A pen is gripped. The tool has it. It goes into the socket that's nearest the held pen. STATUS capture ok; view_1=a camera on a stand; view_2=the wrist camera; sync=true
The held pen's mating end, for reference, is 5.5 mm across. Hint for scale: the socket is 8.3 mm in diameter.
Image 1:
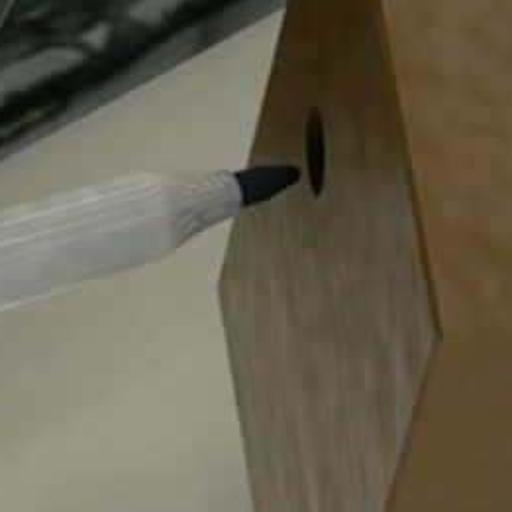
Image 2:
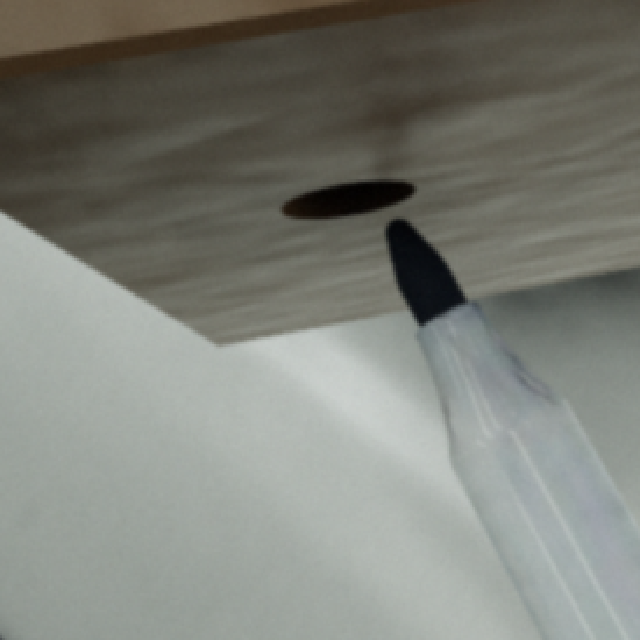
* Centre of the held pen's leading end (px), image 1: (300, 171)
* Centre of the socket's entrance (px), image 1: (315, 150)
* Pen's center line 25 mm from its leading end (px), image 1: (48, 245)
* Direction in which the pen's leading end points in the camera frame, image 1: [0.89, -0.26, 0.38]
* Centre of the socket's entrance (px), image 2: (349, 200)
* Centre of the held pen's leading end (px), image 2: (392, 220)
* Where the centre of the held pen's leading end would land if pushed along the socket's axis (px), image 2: (387, 192)
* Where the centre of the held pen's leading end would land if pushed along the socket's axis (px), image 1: (319, 171)

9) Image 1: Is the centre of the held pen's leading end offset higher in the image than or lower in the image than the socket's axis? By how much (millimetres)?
Lower, 1.8 mm

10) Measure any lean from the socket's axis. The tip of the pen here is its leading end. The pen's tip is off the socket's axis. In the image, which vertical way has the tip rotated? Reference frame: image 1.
Up

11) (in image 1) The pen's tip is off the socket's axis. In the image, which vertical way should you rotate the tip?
Down

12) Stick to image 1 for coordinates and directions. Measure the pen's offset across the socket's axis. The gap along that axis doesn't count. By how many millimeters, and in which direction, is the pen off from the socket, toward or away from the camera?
1.5 mm toward the camera

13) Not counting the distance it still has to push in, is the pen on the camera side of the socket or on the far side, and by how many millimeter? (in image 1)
On the camera side, 1.5 mm.

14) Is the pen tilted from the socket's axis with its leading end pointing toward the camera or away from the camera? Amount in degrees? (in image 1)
Away, 11 deg

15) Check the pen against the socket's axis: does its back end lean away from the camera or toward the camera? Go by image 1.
Toward

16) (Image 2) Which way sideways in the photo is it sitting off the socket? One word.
right
